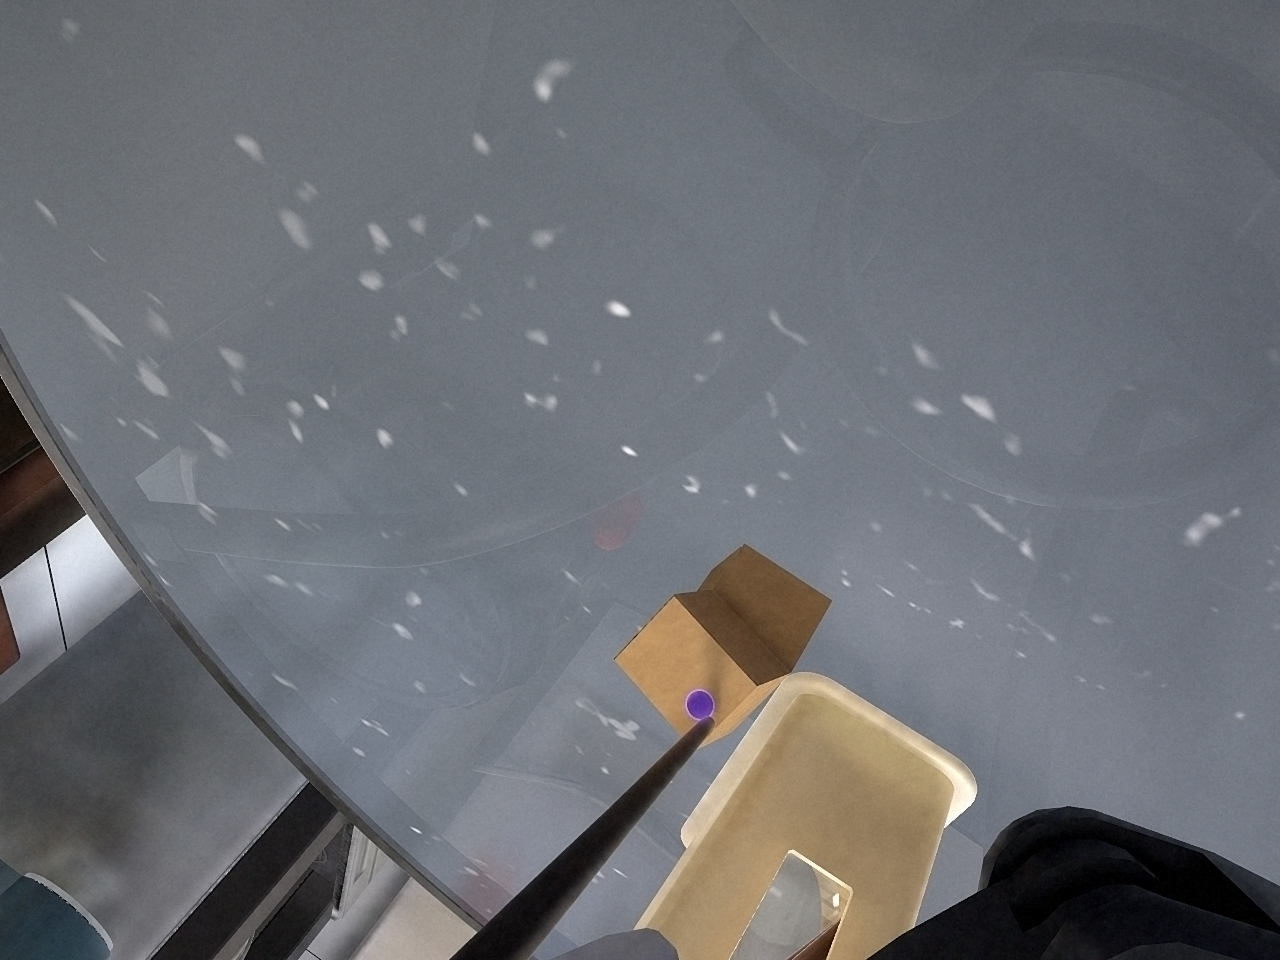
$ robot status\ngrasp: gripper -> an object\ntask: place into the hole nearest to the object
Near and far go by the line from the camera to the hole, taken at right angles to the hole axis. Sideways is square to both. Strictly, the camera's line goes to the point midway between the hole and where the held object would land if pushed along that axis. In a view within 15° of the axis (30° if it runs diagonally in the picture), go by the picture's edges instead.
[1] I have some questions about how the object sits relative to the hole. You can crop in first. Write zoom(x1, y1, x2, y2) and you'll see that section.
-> zoom(660, 660, 770, 770)
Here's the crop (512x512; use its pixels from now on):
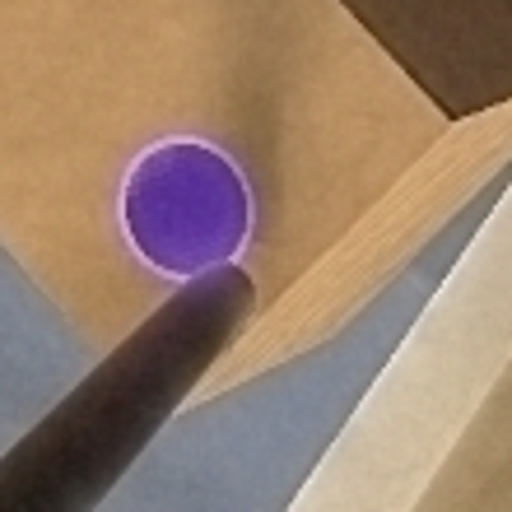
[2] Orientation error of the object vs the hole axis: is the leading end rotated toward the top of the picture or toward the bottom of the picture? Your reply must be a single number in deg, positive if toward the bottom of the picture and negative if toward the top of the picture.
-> -7
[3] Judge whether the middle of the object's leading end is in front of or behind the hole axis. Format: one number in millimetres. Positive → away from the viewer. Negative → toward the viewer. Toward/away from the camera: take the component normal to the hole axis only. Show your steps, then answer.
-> Leading end at (225, 291), hole at (185, 209)
Gap along the axis ≈ 2.7 mm
Pushed straight in, it lands at (242, 283)
Its miss has a component of 24.2 px toward the viewer
Scale that way ≈ 17.96 px/mm
Offset = 24.2 / 17.96 = 1.3 mm
Answer: -1.3
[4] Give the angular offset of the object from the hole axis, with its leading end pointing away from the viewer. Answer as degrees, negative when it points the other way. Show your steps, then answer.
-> Leading end at (225, 291)
30 mm back along its center line: (82, 447)
If it were straight, that would be at (8, 387)
The difference has a component of 43.4 px toward the viewer
At about 20.0 px/mm, that's 43.4 / 20.0 = 2.2 mm
Its back end leans asin(2.2 / 30) = 4° that way, so its leading end points away from the viewer
Answer: 4
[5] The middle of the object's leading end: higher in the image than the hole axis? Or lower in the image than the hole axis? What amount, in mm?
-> Lower, 4.6 mm
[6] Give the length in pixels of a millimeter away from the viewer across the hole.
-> 17.9
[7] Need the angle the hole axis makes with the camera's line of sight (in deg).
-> 21°
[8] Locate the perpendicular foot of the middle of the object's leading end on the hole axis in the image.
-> (168, 215)
